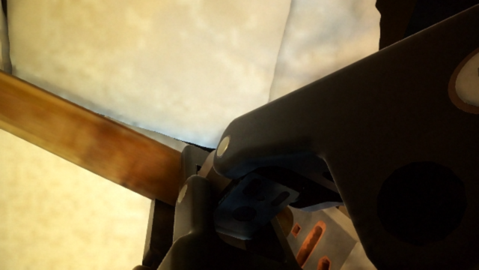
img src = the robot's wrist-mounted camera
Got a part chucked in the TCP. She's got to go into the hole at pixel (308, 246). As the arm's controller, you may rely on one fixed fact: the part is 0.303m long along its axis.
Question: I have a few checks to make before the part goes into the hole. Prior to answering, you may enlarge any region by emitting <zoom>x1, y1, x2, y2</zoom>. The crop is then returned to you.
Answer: <zoom>150, 20, 400, 270</zoom>
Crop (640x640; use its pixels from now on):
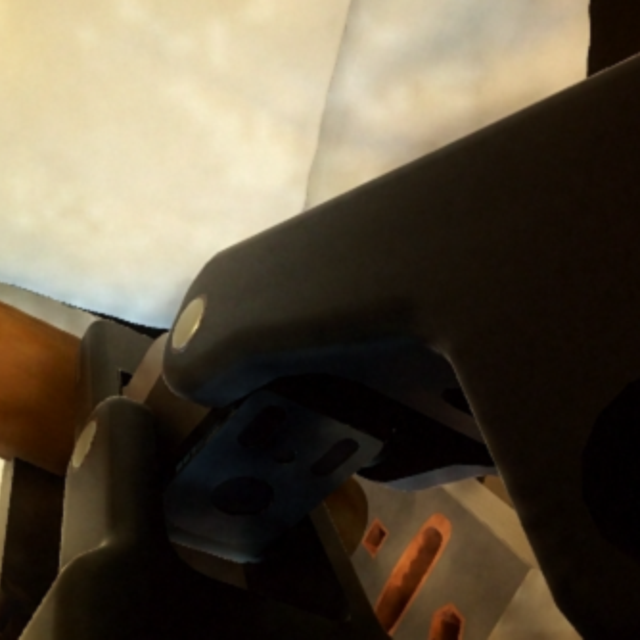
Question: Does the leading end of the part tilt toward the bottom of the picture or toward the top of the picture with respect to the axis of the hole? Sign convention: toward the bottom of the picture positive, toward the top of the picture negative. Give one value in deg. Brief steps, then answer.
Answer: Leading end at (349,540)
50 mm back along its center line: (110,430)
If it were straight, that would be at (109,433)
The difference has a component of 3.1 px toward the top of the picture
At about 6.2 px/mm, that's 3.1 / 6.2 = 0.5 mm
Its rear end leans asin(0.5 / 50) = 1° that way, so its leading end points toward the bottom of the picture
Answer: 1
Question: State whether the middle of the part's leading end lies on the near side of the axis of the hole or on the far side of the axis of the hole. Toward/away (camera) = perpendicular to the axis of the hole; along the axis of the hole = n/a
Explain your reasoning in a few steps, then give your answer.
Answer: Leading end at (349,540), hole at (406,578)
Gap along the axis ≈ 20.2 mm
Pushed straight in, it lands at (432,576)
Its miss has a component of 23.7 px to the near side
Scale that way ≈ 3.39 px/mm
Offset = 23.7 / 3.39 = 7.0 mm
Answer: near side
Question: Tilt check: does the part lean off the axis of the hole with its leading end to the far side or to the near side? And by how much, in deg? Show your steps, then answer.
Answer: If it were straight, the part would be seen about 57° from end-on
It's seen about 57° from end-on
Its rear end leans 57 - 57 = 0°
Answer: 0°
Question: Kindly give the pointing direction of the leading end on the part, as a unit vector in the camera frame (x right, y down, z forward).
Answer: [0.84, 0.46, 0.27]
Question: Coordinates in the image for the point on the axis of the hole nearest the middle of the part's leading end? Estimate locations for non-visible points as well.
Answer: (326,543)
